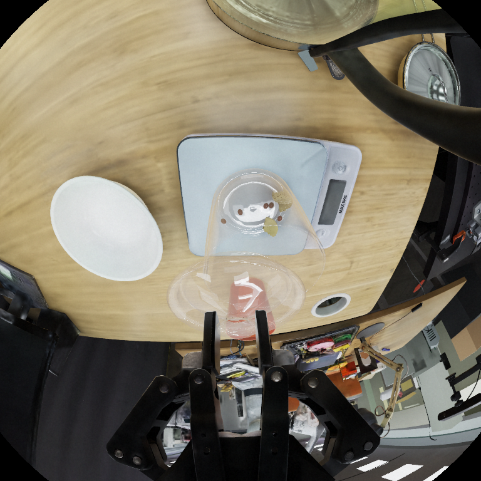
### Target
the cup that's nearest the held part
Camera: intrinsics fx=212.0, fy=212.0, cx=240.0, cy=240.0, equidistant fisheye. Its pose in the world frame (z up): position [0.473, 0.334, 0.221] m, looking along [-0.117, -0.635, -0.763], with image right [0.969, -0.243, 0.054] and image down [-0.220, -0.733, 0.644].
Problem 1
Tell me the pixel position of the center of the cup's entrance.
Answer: (265, 275)
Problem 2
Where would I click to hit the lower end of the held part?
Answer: (236, 291)
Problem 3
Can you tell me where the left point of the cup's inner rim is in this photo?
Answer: (206, 281)
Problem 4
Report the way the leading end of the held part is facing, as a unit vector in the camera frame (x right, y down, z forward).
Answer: [-0.04, -0.65, 0.76]
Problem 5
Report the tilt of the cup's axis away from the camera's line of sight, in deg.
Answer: 50.5 deg
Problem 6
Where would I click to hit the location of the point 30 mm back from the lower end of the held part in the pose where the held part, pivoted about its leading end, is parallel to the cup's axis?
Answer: (238, 330)
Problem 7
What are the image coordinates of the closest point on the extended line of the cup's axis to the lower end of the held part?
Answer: (267, 283)
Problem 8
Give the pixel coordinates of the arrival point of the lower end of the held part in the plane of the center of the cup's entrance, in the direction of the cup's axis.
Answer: (235, 283)
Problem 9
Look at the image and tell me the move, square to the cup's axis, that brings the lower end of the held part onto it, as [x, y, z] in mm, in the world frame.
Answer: [22.7, 2.4, 0.0]
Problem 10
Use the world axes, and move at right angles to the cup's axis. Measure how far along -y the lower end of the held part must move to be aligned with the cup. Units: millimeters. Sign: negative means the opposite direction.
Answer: -2.4
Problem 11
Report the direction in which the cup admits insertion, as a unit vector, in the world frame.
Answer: [0.00, 0.00, -1.00]
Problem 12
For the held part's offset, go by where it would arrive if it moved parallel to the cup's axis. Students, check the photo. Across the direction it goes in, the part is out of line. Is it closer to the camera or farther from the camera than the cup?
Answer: Farther
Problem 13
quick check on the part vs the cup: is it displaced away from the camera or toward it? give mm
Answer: away from the camera, 5.6 mm
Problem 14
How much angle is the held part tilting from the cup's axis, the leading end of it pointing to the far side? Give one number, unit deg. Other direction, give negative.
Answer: 0.0
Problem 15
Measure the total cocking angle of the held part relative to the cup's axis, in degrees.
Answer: 1.0 deg
